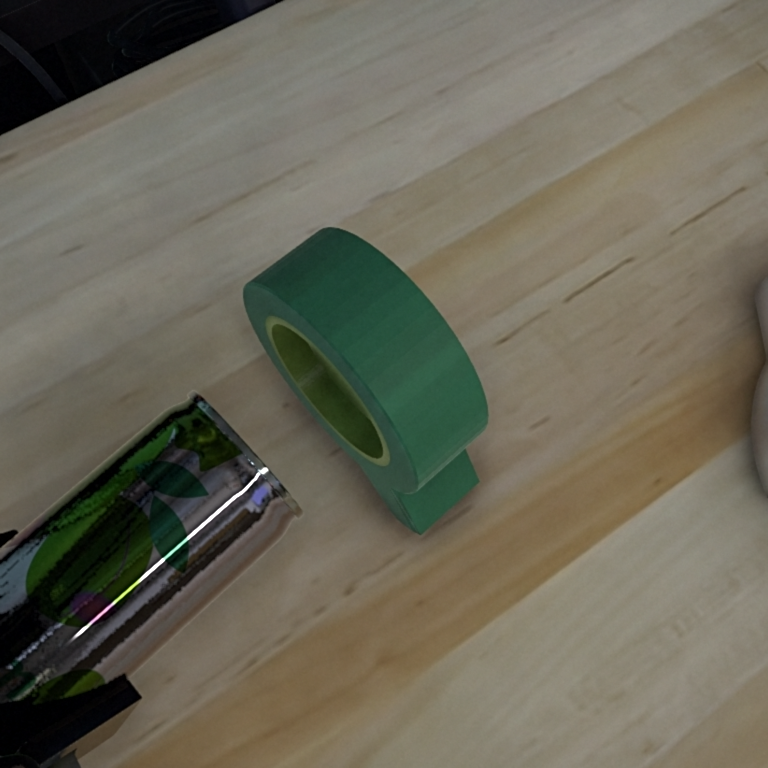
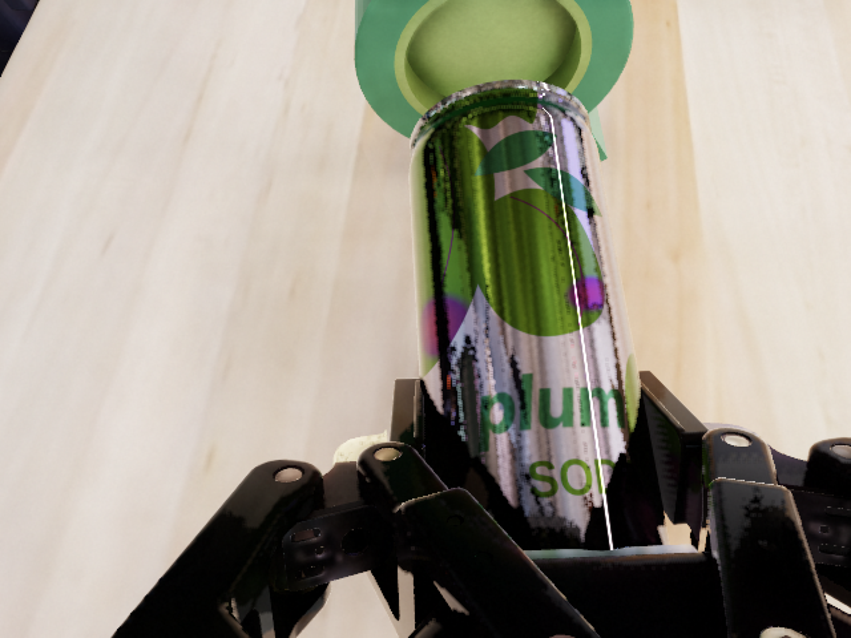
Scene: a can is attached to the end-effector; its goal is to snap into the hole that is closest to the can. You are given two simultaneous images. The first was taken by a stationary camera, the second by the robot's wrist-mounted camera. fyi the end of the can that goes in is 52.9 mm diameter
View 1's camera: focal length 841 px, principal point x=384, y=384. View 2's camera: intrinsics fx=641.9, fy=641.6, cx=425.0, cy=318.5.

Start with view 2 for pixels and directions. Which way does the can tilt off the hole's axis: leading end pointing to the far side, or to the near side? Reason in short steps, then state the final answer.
If it were straight, the can would be seen about 50° from end-on
It's seen about 54° from end-on
Its rear end leans 54 - 50 = 4° to the far side, so its leading end points to the near side
=> near side
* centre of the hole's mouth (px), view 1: x=326, y=392
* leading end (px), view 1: x=249, y=452
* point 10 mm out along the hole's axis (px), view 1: x=302, y=412
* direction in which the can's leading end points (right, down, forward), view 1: [0.73, -0.65, 0.21]
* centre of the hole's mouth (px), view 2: x=492, y=64
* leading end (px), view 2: x=498, y=141
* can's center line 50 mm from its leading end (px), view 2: x=517, y=301
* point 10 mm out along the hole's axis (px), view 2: x=494, y=88
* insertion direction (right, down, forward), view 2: [-0.04, -0.90, 0.43]
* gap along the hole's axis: 30.8 mm
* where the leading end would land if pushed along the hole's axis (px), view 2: x=489, y=63
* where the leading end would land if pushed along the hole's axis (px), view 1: x=324, y=391
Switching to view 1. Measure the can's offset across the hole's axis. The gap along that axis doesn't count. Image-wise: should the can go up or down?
Down
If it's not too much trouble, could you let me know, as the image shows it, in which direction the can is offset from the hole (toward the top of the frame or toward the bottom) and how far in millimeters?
Toward the top of the frame, 0.7 mm
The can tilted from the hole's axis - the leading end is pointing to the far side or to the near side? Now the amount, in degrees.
near side, 4 degrees
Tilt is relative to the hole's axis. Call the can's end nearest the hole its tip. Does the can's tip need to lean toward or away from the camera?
It needs to lean away from the camera.
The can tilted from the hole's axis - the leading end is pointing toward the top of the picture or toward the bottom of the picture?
up
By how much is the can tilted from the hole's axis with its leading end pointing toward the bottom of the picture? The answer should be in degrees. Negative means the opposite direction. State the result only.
-2
